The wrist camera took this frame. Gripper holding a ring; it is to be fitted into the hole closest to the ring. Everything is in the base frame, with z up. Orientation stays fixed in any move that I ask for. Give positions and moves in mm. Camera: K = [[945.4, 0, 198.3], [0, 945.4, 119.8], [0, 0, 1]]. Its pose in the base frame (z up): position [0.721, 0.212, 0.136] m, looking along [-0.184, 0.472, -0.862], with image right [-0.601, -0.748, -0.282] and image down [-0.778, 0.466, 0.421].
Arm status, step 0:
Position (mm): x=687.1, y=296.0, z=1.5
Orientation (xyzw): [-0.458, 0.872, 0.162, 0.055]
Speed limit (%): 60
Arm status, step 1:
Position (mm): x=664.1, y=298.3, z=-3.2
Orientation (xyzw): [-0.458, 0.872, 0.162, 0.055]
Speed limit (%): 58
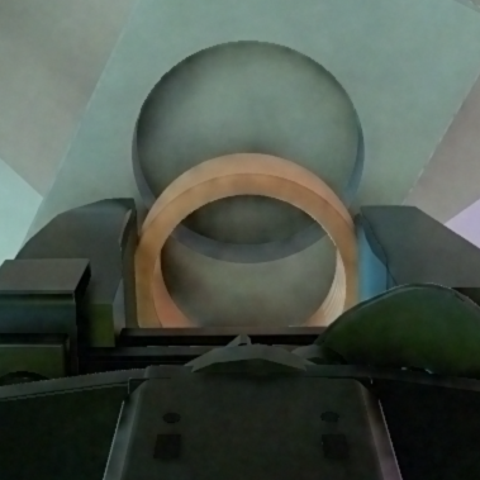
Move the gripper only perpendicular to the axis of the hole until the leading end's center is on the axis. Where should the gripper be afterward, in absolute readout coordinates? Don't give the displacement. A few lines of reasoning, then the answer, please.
Now at x=664.1, y=298.3, z=-3.2
Move by x=15.6, y=-10.7, z=-3.5
x: 664.1 + 15.6 = 679.7
y: 298.3 - 10.7 = 287.6
z: -3.2 - 3.5 = -6.7
=> x=679.7, y=287.6, z=-6.7

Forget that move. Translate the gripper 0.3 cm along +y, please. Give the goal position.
x=664.1, y=301.3, z=-3.2

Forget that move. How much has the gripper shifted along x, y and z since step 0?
x=-23.0, y=2.3, z=-4.7
